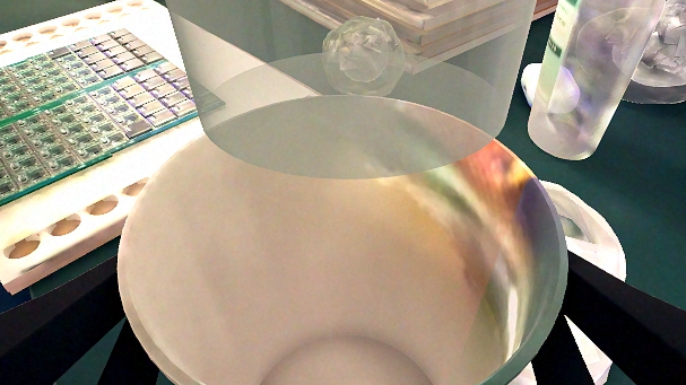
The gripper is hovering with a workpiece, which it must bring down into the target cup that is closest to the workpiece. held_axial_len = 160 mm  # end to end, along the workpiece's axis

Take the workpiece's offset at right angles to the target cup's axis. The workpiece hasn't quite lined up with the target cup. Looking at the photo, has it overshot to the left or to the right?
It has overshot to the right.
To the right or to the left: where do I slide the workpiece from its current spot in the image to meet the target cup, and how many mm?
To the left, 2 mm
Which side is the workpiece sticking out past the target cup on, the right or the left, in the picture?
right
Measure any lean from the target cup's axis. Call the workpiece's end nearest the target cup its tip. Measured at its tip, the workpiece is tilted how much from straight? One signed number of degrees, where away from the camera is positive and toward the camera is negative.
-9.0°
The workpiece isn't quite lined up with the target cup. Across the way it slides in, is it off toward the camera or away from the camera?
away
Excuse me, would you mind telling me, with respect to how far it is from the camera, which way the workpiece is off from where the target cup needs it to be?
Too far from the camera
